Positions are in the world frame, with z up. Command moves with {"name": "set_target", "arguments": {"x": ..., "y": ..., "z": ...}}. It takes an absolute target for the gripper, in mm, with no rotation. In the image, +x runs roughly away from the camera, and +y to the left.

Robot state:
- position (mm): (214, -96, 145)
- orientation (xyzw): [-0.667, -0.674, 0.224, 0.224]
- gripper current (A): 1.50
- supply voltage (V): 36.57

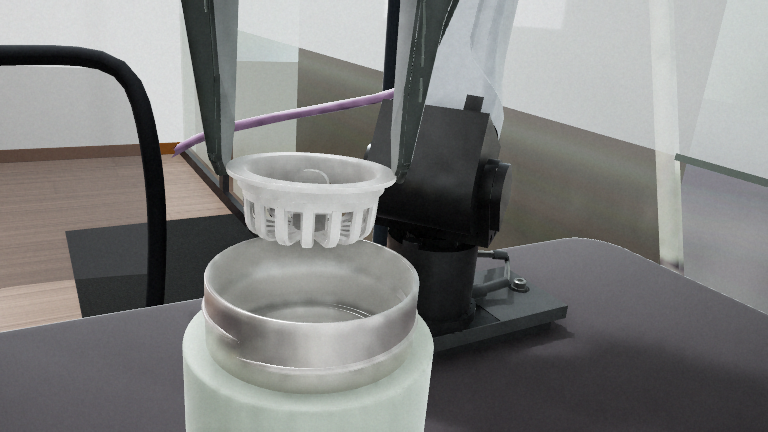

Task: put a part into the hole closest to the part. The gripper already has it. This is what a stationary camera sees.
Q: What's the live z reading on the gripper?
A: 145 mm
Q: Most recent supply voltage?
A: 36.57 V
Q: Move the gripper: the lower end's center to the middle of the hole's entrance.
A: {"name": "set_target", "arguments": {"x": 198, "y": -98, "z": 142}}
